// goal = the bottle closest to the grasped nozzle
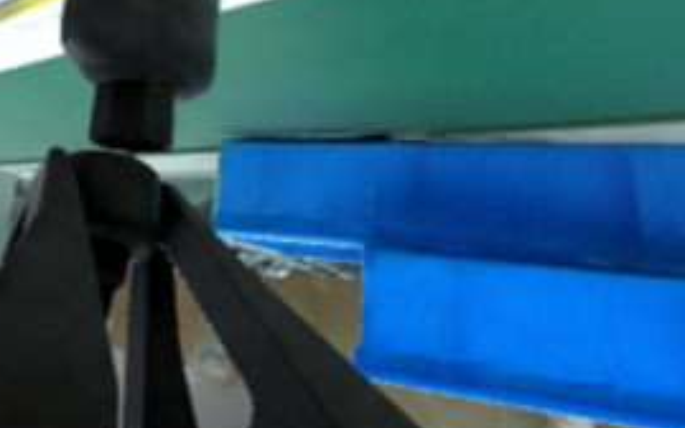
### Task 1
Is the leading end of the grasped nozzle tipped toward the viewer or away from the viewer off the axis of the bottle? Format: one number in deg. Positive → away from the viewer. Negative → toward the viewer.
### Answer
20
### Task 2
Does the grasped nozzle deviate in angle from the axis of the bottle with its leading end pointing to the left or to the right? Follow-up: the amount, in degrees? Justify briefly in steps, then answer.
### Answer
Leading end at (105, 177)
10 mm back along its center line: (100, 217)
If it were straight, that would be at (99, 221)
The difference has a component of 0.5 px to the right
At about 4.37 px/mm, that's 0.5 / 4.37 = 0.1 mm
Its tail end leans asin(0.1 / 10) = 1° that way, so its leading end points to the left
Final answer: Left, 1 deg
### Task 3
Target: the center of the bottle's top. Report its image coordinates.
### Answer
(130, 145)
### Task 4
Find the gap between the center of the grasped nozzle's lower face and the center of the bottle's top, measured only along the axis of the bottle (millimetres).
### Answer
8.4 mm
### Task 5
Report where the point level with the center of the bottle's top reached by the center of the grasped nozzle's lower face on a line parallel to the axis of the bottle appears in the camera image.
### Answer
(110, 142)
